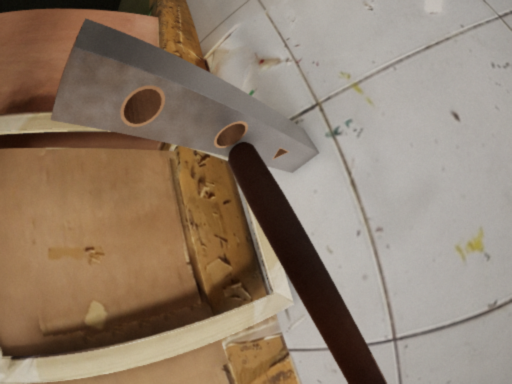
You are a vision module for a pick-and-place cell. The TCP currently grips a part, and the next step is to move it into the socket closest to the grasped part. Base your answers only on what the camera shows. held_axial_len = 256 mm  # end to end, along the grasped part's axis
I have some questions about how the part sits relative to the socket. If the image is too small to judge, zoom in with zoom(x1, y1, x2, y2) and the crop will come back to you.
zoom(140, 100, 310, 270)
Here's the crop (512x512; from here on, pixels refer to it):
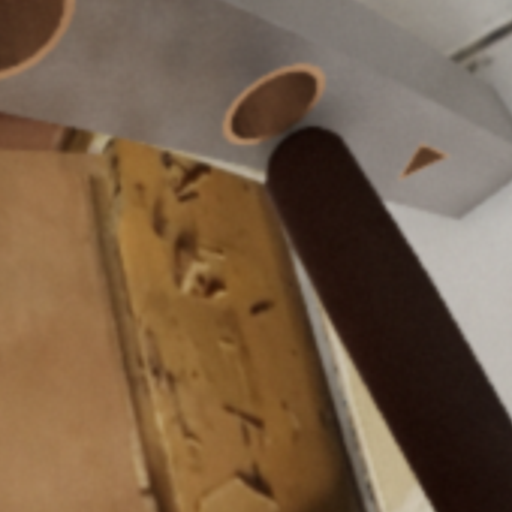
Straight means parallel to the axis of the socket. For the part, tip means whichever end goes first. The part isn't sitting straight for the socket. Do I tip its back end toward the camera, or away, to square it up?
Away
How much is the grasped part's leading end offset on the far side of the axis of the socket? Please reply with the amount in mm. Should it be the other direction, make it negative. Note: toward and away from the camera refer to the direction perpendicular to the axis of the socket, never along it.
14.1
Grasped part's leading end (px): x=298, y=155
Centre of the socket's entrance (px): x=274, y=106
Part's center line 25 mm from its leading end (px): x=336, y=222
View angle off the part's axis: 46°
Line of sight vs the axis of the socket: 54°
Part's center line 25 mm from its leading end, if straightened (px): x=336, y=235
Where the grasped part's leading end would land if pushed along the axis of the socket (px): x=287, y=133
